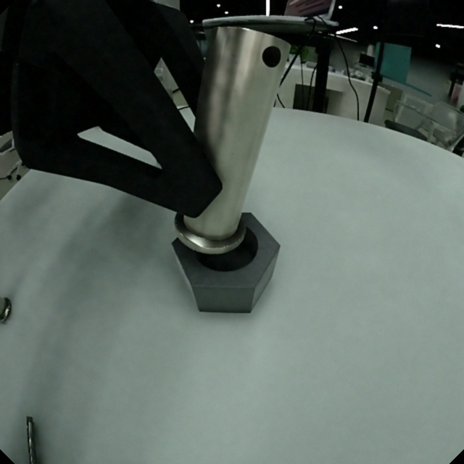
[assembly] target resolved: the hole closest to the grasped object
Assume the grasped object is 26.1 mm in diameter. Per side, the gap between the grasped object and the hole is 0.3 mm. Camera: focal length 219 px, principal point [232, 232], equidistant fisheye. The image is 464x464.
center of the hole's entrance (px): [225, 243]
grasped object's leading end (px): [209, 227]
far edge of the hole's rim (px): [223, 221]
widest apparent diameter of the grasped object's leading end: 71 px
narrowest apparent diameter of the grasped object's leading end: 48 px
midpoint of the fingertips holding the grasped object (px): [225, 188]
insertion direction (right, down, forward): [0.00, 0.69, 0.73]
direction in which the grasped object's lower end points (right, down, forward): [-0.20, 0.71, 0.67]
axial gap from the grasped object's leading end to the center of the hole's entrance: 0.0103 m
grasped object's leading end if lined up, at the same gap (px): [224, 225]
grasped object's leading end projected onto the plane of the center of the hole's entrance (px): [211, 245]
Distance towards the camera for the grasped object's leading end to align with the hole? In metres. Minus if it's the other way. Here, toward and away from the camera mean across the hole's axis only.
-0.0004
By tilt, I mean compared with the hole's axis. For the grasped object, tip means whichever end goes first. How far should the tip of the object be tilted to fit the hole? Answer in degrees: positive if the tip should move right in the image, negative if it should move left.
+12.0°
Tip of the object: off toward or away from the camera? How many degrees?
Toward, 2.3°
